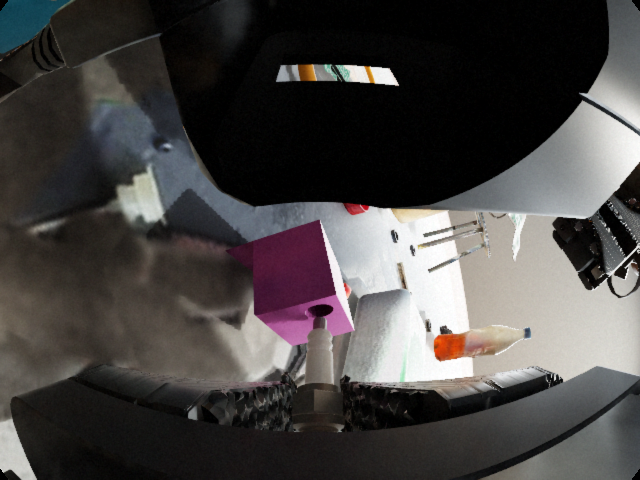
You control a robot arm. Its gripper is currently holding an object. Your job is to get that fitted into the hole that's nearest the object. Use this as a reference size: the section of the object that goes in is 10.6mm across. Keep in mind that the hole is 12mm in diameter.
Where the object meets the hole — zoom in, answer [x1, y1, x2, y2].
[260, 270, 390, 400]
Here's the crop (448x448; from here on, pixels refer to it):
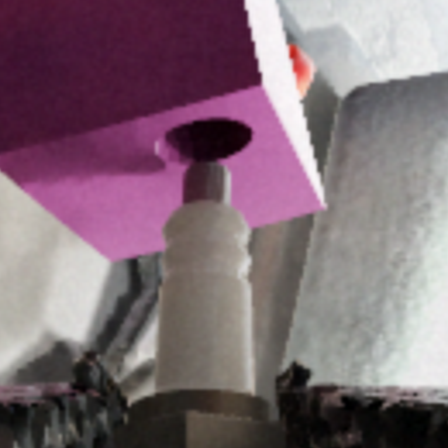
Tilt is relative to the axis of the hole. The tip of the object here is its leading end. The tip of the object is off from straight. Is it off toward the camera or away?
away
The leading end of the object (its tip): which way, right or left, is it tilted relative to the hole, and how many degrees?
Right, 9°
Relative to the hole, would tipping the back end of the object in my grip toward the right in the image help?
Yes
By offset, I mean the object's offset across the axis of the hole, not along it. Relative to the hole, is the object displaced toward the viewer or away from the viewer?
Away from the viewer
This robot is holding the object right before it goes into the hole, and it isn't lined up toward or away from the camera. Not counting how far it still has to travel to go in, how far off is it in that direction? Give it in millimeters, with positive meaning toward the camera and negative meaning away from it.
-4.5 mm
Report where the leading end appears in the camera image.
[206, 171]
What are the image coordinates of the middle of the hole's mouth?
[204, 142]
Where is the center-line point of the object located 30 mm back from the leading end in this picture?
[203, 397]
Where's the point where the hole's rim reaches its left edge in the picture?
[154, 150]
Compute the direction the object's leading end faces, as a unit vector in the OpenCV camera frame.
[0.01, -0.64, 0.77]
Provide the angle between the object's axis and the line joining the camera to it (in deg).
56°
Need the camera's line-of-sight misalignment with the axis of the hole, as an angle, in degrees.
63°
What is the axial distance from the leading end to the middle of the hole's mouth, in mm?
1.9 mm
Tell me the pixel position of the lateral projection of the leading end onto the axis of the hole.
[206, 155]
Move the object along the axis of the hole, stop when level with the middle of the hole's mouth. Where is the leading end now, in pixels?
[204, 158]
